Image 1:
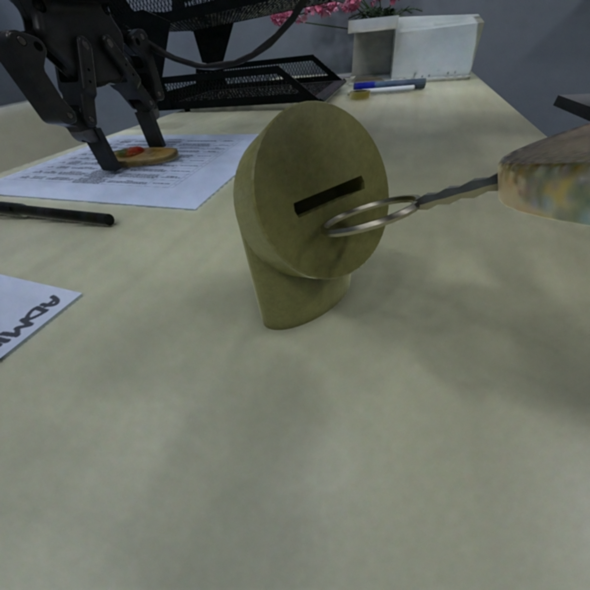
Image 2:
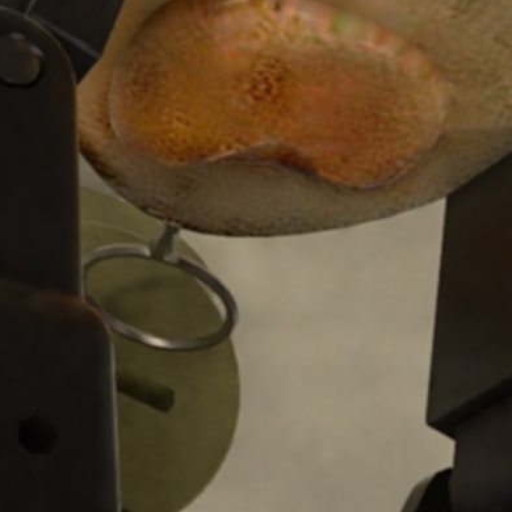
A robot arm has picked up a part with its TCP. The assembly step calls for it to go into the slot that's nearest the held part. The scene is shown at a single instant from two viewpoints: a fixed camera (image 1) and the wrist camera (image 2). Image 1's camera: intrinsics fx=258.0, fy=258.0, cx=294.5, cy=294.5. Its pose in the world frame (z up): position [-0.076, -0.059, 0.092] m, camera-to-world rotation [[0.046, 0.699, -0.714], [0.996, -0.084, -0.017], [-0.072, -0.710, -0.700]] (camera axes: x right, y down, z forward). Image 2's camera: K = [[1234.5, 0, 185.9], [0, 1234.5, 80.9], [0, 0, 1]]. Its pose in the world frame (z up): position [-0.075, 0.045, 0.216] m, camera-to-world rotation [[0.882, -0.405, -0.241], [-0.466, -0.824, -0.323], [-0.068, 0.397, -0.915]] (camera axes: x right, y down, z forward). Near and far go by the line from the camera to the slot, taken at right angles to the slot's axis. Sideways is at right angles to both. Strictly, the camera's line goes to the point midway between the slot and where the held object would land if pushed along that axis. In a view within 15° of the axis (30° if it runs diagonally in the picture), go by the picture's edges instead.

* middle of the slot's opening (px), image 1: (331, 195)
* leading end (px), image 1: (336, 218)
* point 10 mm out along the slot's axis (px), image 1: (355, 187)
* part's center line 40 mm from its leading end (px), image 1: (485, 203)
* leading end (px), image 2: (122, 333)
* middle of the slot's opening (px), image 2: (93, 366)
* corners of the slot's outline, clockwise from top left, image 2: (16, 316), (178, 392), (170, 416), (6, 340)
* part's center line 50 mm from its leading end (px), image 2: (270, 181)
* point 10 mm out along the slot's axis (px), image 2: (114, 344)
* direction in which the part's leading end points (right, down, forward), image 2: [-0.42, 0.54, 0.73]
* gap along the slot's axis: 1.6 mm
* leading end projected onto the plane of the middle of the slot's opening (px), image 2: (119, 336)
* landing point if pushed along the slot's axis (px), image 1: (333, 218)
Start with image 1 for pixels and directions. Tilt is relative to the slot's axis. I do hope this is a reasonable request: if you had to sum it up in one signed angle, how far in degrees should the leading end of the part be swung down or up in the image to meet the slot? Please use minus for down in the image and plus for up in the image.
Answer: -4°
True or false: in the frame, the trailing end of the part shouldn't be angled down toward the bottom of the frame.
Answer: True
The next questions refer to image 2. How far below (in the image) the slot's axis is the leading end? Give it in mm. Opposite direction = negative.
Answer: -5.5
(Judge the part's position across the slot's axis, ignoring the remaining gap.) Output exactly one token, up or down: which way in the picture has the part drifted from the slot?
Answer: up
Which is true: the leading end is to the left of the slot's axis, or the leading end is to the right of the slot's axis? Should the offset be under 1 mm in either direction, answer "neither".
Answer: right
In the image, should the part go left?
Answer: Yes
